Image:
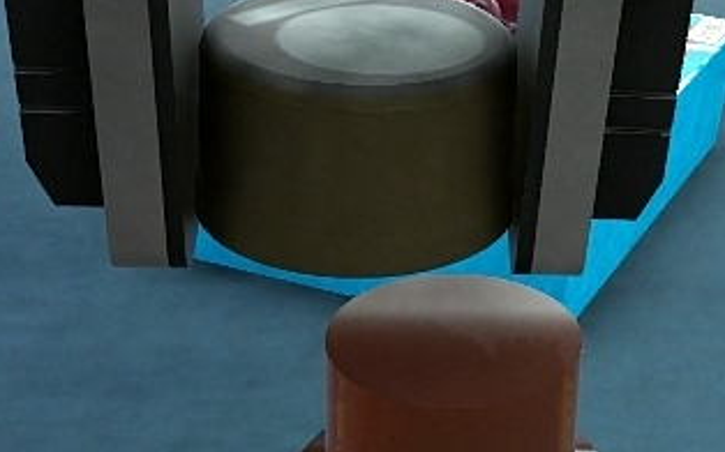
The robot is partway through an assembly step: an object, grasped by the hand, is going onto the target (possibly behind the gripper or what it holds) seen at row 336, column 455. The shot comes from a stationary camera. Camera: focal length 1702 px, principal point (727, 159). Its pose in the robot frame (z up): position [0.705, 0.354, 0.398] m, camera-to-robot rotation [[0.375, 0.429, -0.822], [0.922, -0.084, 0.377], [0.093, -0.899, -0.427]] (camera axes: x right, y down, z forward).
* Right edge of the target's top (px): (583, 336)
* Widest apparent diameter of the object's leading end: 322 px
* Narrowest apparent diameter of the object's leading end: 144 px
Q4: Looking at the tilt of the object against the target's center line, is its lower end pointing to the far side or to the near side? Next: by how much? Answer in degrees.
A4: 0.0°
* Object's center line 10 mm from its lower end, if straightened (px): (358, 109)
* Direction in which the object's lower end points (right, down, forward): [-0.11, 0.90, 0.42]
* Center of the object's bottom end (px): (358, 202)
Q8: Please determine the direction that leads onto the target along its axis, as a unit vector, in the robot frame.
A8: [0.00, 0.00, -1.00]
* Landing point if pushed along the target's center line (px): (358, 299)
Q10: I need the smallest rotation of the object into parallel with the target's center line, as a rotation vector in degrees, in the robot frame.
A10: [1, 0, 0]
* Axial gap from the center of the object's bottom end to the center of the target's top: 11.1 mm
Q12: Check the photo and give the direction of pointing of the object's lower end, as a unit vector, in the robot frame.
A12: [0.00, -0.02, -1.00]
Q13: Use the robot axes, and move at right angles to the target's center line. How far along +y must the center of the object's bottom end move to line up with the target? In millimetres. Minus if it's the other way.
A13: 7.8
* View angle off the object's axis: 62.6°
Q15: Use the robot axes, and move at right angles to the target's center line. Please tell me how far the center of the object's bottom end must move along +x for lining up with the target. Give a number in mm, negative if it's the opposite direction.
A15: 9.1
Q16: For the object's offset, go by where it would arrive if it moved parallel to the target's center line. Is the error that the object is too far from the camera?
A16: Yes
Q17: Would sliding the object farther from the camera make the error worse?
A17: Yes
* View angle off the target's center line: 58.2°
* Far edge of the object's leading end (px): (362, 135)
